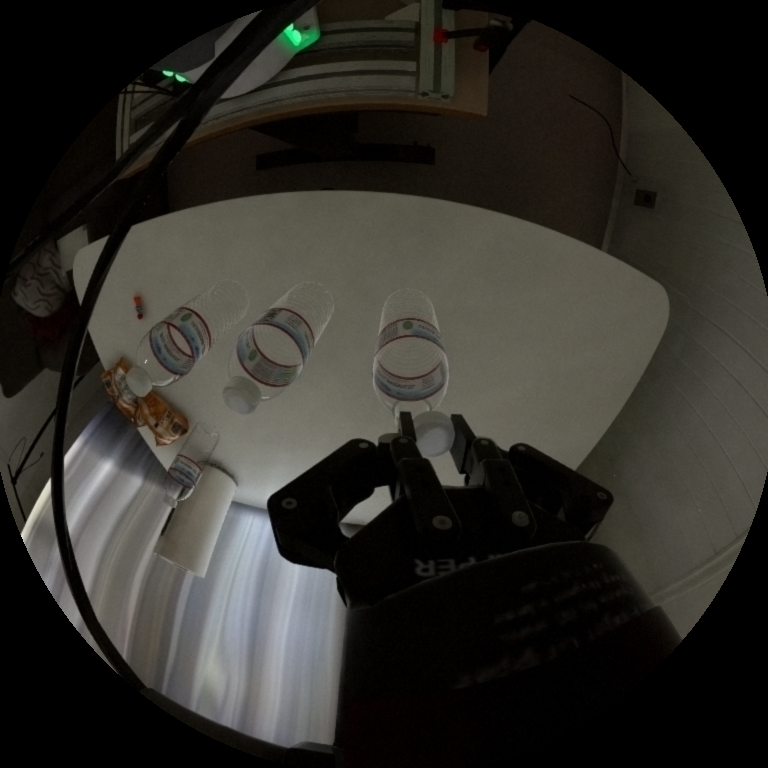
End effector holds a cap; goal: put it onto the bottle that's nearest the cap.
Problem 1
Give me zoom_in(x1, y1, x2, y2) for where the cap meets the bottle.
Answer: zoom_in(370, 360, 490, 480)
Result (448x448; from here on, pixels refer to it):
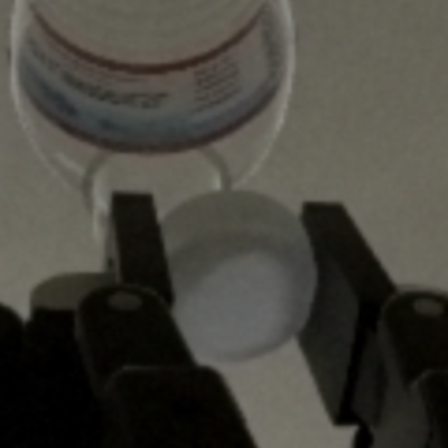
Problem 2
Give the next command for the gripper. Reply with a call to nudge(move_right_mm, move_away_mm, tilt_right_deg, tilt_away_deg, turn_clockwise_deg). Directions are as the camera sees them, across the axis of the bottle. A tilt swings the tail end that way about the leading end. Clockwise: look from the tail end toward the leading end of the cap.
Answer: nudge(-11.1, 2.5, -3, 12, 0)
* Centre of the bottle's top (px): (158, 229)
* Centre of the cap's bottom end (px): (225, 260)
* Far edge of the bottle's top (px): (162, 272)
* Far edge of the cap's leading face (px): (229, 326)
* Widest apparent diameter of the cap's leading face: 170 px
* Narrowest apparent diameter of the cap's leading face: 136 px
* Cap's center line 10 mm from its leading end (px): (232, 296)
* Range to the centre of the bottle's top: 17.9 cm
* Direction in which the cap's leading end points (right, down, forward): [0.03, -0.43, 0.90]
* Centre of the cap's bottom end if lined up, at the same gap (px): (159, 275)
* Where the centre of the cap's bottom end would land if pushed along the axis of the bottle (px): (220, 215)
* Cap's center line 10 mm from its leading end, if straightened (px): (229, 306)
